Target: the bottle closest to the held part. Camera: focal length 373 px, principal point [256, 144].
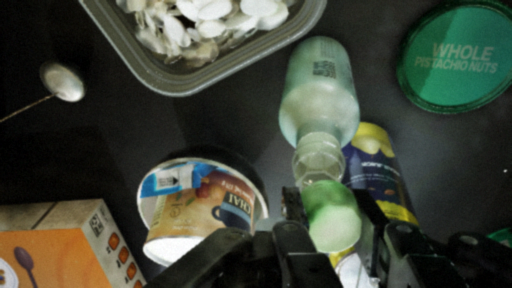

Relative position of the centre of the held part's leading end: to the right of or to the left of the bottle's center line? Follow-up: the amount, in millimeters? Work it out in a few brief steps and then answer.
Leading end at [324, 204], bottle at [318, 188]
Gap along the axis ≈ 5.2 mm
Pushed straight on, it lands at [324, 197]
Its miss has a component of 6.2 px to the right
Scale that way ≈ 2.27 px/mm
Offset = 6.2 / 2.27 = 2.7 mm
Final answer: Right, 2.7 mm
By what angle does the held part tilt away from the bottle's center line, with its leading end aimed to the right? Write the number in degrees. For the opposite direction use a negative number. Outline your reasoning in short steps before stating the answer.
Leading end at [324, 204]
10 mm back along its center line: [329, 217]
If it were straight, that would be at [325, 220]
The difference has a component of 4.0 px to the right
At about 2.45 px/mm, that's 4.0 / 2.45 = 1.6 mm
Its rear end leans asin(1.6 / 10) = 9° that way, so its leading end points to the left
Final answer: -9
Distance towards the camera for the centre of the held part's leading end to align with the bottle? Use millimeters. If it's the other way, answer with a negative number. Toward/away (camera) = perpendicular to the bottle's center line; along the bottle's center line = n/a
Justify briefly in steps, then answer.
Leading end at [324, 204], bottle at [318, 188]
Gap along the axis ≈ 5.2 mm
Pushed straight on, it lands at [324, 197]
Its miss has a component of 8.4 px further from the camera
Scale that way ≈ 1.75 px/mm
Offset = 8.4 / 1.75 = 4.8 mm
Final answer: 4.8
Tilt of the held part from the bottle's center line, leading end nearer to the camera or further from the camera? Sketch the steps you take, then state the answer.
Leading end at [324, 204]
10 mm back along its center line: [329, 217]
If it were straight, that would be at [325, 220]
The difference has a component of 2.6 px nearer to the camera
At about 1.8 px/mm, that's 2.6 / 1.8 = 1.4 mm
Its rear end leans asin(1.4 / 10) = 8° that way, so its leading end points further from the camera
Final answer: Further
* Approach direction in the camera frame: [0.14, -0.52, 0.84]
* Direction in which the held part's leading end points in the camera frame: [-0.01, -0.39, 0.92]
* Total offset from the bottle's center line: 5.5 mm
